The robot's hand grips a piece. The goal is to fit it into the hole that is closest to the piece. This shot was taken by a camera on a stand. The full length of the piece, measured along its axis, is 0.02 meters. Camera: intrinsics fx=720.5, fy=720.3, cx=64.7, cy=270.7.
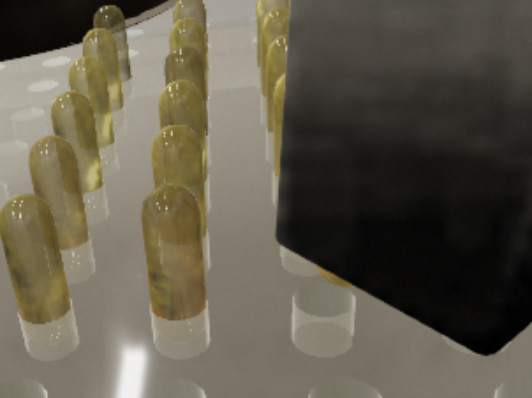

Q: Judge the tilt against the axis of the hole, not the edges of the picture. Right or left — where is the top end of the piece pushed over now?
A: It is pushed over to the right.
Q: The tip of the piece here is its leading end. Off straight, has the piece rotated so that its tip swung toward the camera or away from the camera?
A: Away from the camera
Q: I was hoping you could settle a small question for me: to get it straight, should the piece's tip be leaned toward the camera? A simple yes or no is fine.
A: Yes
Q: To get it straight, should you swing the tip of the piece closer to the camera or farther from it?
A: closer
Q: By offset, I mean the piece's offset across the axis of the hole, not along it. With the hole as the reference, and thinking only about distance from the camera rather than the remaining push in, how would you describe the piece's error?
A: Closer to the camera than the target
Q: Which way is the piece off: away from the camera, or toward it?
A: toward
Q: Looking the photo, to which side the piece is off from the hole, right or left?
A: Right
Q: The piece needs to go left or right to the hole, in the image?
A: Left
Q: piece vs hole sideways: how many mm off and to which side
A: 1.0 mm, right
